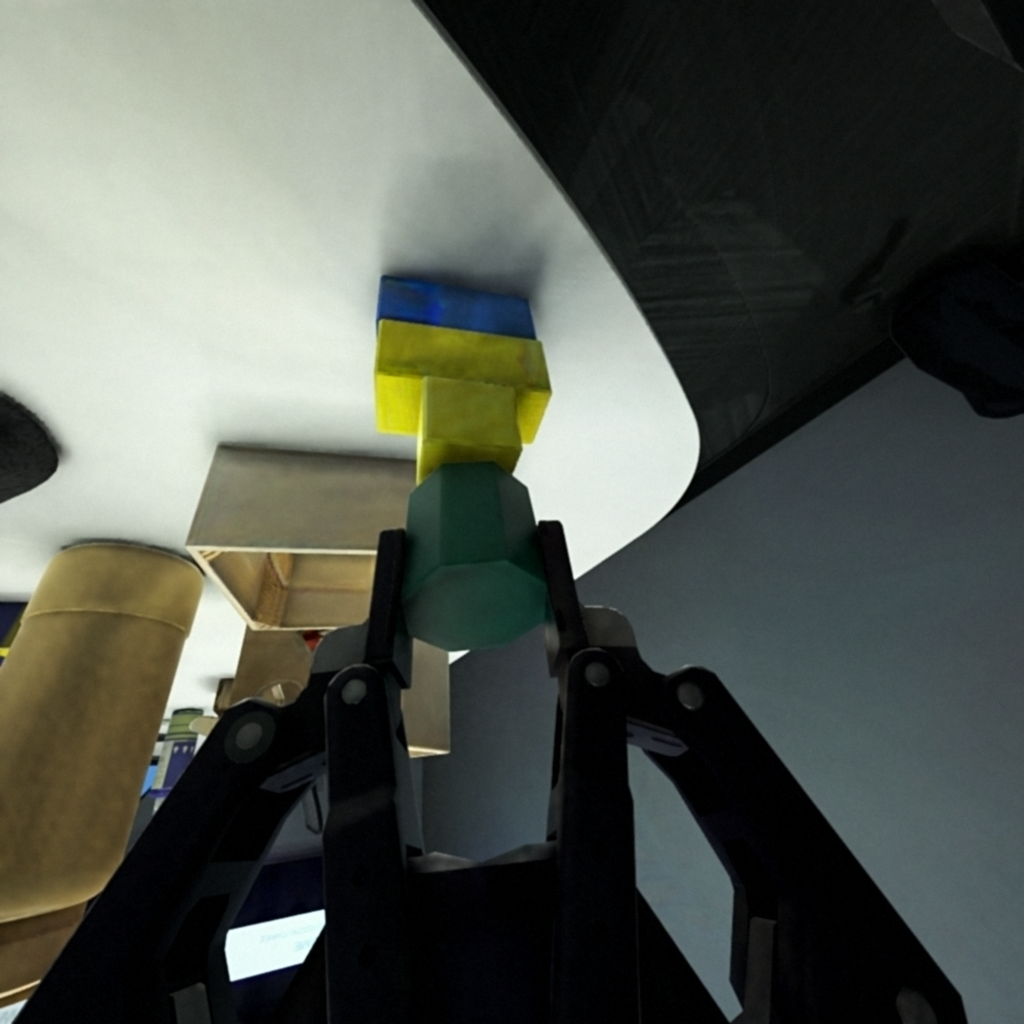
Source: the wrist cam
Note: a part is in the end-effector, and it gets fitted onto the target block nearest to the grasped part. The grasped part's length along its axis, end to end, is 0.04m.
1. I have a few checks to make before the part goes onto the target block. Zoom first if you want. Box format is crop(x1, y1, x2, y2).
crop(330, 380, 670, 720)
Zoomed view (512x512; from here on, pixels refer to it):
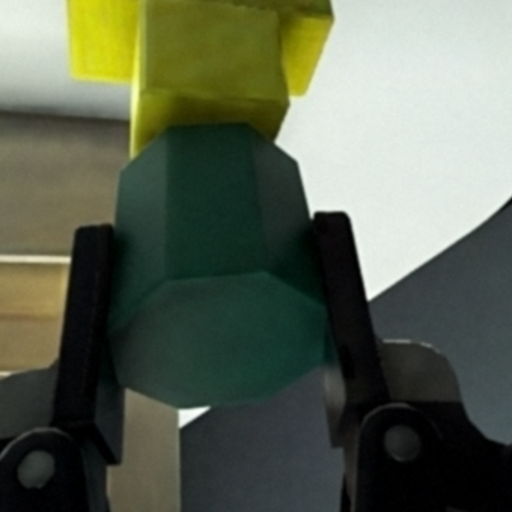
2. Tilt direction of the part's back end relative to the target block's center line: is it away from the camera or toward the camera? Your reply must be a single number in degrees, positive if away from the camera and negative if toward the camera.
-17
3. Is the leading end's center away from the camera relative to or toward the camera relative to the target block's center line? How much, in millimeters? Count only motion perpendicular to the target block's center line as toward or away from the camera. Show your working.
Leading end at [210, 193], target block at [206, 142]
Gap along the axis ≈ 8.8 mm
Pushed straight on, it lands at [208, 160]
Its miss has a component of 18.0 px away from the camera
Scale that way ≈ 2.67 px/mm
Offset = 18.0 / 2.67 = 6.7 mm
=> Away, 6.7 mm
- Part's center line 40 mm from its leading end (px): [219, 347]
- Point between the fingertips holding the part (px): [215, 239]
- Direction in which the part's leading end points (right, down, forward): [-0.11, -0.66, 0.75]
